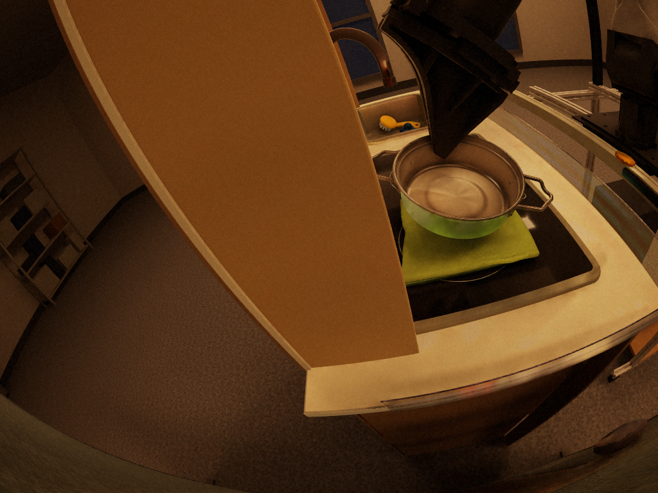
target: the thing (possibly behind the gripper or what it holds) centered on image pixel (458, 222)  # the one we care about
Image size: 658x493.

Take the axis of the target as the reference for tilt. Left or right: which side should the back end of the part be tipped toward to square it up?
Left

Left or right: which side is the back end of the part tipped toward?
Right

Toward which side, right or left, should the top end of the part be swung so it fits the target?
left

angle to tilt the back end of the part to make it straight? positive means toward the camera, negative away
-9°

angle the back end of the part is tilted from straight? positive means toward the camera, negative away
+9°
